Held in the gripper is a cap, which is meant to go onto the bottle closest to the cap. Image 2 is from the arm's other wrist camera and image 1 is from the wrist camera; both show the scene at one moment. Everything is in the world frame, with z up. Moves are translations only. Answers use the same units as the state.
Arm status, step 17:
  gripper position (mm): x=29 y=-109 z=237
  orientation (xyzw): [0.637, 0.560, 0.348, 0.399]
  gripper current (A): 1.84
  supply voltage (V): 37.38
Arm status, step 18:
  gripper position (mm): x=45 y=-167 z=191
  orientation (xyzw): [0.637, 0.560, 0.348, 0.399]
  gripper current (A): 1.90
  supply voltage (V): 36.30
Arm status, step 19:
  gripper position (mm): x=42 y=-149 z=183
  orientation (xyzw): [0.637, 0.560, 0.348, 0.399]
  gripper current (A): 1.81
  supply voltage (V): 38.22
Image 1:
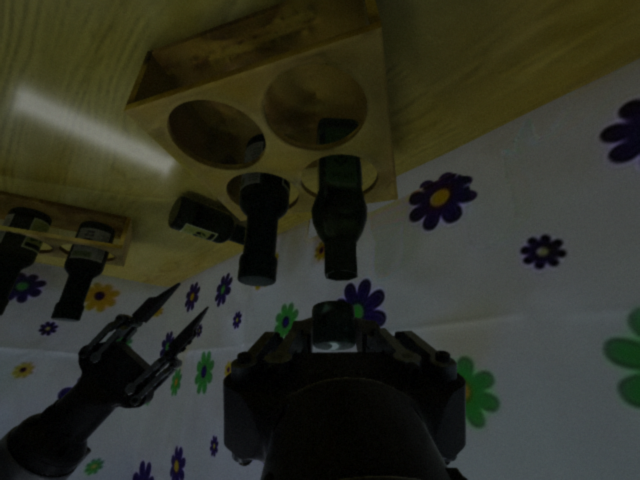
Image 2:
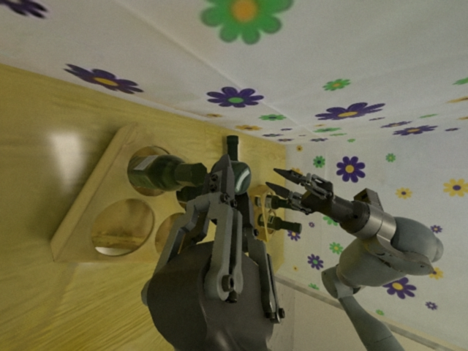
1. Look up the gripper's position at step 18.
x=45 y=-167 z=191
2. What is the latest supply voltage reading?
38.22 V
